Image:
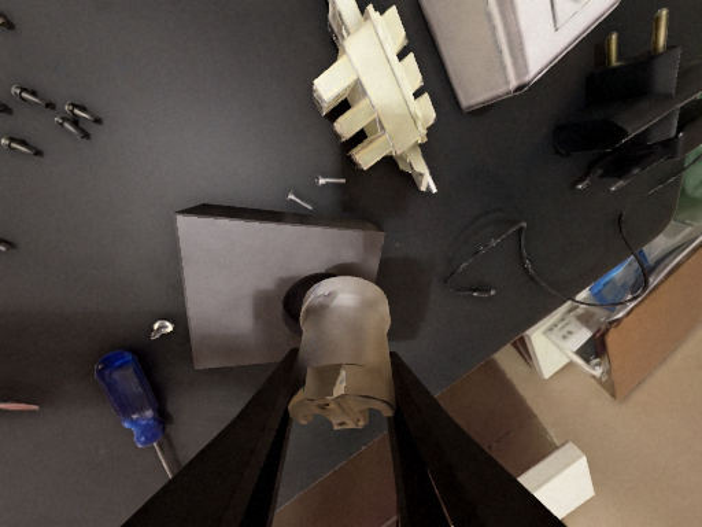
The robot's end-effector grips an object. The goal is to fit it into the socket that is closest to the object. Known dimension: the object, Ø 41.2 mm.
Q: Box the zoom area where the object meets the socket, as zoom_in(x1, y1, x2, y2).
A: zoom_in(200, 200, 440, 440)
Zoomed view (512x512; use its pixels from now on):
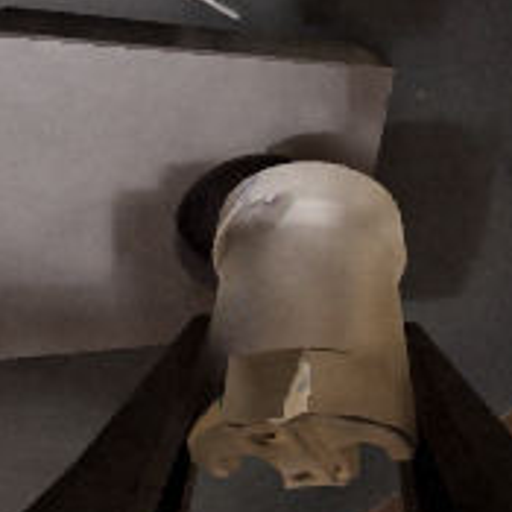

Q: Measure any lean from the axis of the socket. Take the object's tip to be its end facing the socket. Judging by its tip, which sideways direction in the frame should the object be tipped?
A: Left

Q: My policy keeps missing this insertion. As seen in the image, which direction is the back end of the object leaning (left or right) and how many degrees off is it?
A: Left, 18 degrees

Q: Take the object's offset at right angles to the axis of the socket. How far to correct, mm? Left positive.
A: 11.9 mm

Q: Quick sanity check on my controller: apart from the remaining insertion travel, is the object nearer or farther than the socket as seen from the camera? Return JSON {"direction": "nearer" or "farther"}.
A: {"direction": "nearer"}

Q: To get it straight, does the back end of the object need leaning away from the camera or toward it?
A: Toward the camera

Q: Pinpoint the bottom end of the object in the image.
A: (310, 226)

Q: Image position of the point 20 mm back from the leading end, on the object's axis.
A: (308, 307)

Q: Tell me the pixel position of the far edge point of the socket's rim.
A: (280, 289)

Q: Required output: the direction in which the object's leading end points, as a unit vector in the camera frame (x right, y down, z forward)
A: [0.00, -0.62, 0.78]

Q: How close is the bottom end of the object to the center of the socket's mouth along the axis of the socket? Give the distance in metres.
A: 0.0128 m

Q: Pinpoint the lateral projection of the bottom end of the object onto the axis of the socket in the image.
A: (265, 260)

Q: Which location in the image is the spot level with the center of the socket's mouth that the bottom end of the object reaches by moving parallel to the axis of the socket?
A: (298, 198)

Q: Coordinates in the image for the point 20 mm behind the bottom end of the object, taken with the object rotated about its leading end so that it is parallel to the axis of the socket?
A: (335, 285)

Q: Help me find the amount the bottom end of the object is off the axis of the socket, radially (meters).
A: 0.0127 m
